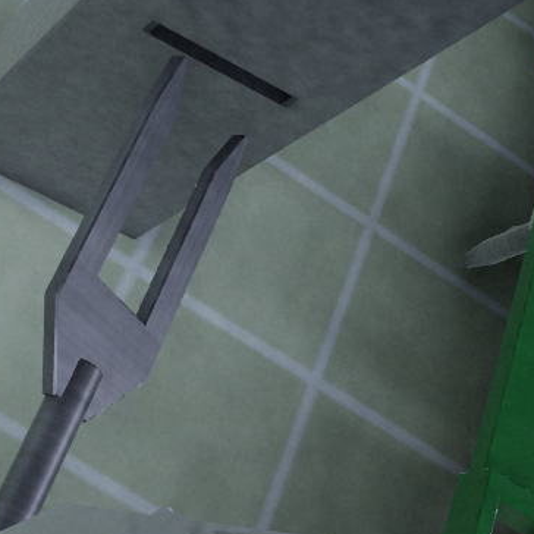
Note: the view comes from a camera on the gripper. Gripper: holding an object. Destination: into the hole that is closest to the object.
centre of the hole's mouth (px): [221, 65]
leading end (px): [211, 98]
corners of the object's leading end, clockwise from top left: [170, 53], [184, 53], [250, 140], [237, 139]
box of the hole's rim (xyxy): [147, 23, 292, 104]
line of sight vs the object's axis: 62°
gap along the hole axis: 6.1 mm
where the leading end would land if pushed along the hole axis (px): [222, 66]
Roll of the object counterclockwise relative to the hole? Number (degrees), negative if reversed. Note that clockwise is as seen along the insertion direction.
-31
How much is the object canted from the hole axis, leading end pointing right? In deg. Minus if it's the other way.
6
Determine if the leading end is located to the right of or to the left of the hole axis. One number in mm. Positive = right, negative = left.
0.3
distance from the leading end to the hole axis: 0.3 mm
